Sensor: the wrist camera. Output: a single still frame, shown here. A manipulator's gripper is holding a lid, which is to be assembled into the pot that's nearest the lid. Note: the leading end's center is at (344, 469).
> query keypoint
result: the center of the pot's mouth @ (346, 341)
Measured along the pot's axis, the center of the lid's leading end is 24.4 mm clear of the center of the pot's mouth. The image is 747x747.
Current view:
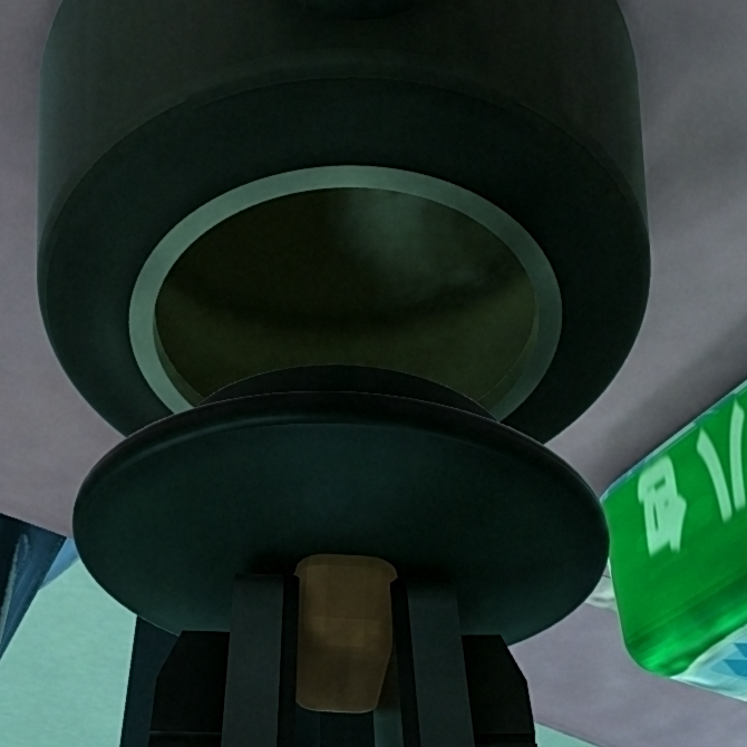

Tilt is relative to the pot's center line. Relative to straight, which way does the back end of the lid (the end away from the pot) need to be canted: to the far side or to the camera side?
Camera side
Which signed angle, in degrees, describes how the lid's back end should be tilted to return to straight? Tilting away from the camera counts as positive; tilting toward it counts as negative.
-4°
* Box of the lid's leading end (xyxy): [172, 362, 517, 550]
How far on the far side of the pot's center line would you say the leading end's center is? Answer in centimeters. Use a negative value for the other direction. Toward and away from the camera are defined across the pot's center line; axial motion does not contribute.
-0.26
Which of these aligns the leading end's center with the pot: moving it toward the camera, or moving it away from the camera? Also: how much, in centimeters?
Away, 0.26 cm
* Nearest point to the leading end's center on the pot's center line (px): (351, 481)
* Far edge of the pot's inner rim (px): (349, 458)
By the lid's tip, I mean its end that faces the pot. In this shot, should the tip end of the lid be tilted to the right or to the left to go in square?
It should be tilted to the left.
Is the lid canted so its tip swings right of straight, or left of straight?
Right
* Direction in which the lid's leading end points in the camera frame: [0.04, -0.78, 0.62]
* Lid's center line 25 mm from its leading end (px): (334, 666)
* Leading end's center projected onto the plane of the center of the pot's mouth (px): (340, 328)
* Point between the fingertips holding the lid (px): (337, 675)
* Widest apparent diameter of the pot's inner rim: 386 px
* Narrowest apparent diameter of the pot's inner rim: 270 px
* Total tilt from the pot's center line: 6°
